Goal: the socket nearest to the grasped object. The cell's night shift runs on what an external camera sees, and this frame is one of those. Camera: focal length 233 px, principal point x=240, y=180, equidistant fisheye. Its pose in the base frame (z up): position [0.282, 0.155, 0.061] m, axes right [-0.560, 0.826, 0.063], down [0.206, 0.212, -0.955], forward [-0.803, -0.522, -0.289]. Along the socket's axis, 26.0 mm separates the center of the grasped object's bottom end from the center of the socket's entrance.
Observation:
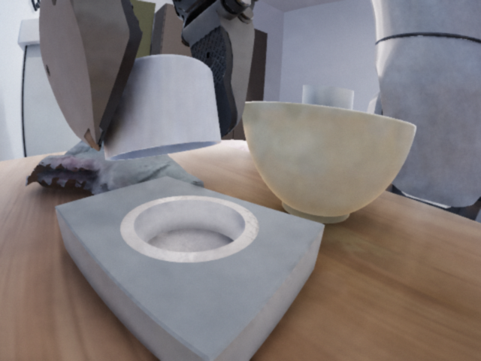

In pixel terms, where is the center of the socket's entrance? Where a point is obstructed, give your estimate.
x=189, y=220
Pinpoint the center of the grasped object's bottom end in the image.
x=163, y=151
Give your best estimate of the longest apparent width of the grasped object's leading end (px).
117
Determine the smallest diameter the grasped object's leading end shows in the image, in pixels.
10
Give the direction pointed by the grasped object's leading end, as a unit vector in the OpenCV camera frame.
[0.14, 0.99, 0.10]
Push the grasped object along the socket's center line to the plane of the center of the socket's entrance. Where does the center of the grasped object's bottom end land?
x=166, y=226
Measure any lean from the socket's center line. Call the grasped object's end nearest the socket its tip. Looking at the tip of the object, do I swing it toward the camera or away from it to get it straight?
Away
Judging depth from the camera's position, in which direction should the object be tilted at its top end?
Toward the camera's position
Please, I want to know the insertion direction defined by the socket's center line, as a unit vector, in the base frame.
[0.00, 0.00, -1.00]
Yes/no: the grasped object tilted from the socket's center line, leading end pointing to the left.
No
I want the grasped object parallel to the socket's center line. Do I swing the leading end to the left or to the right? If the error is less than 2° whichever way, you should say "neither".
Left
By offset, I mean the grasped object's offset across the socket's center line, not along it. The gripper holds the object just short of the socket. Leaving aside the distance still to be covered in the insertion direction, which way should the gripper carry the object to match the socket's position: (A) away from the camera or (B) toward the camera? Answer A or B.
A
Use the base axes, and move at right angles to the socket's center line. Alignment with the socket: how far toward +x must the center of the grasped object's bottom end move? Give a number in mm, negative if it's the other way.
-9
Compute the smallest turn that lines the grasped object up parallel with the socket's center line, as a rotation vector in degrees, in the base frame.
[-16, 3, 0]
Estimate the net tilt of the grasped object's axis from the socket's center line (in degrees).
16
